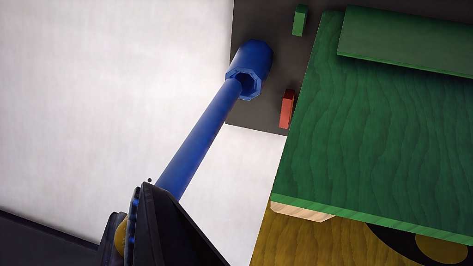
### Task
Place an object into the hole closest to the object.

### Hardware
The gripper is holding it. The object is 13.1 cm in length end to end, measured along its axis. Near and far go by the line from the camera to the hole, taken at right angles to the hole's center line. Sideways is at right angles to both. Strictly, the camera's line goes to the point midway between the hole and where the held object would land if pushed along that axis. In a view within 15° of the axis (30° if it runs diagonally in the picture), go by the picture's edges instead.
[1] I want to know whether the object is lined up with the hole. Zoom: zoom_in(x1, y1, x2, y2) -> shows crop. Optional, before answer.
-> zoom_in(200, 50, 300, 150)
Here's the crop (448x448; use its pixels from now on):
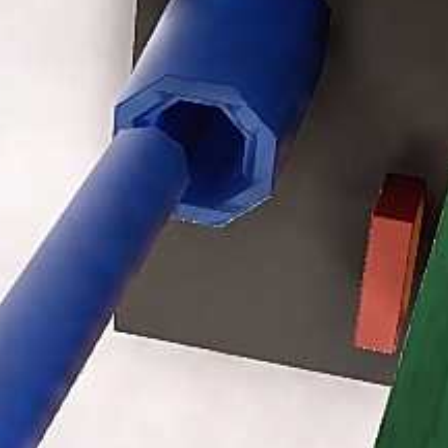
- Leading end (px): (151, 159)
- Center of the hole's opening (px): (193, 152)
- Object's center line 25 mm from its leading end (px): (96, 246)
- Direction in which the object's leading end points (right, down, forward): [0.20, -0.41, 0.89]
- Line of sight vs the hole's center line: 33 deg
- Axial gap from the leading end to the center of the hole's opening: 8 mm
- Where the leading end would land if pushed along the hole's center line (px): (169, 122)
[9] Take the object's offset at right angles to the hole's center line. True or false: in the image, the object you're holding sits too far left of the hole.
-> True
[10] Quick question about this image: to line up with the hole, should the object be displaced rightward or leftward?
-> It should be displaced rightward.
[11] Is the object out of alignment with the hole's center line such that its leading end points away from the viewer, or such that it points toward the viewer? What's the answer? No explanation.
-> Away
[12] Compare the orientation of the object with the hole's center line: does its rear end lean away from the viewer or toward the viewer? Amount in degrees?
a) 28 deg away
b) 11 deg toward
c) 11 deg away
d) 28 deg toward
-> b
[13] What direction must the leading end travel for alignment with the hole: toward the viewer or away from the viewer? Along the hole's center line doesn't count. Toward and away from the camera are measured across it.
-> Away
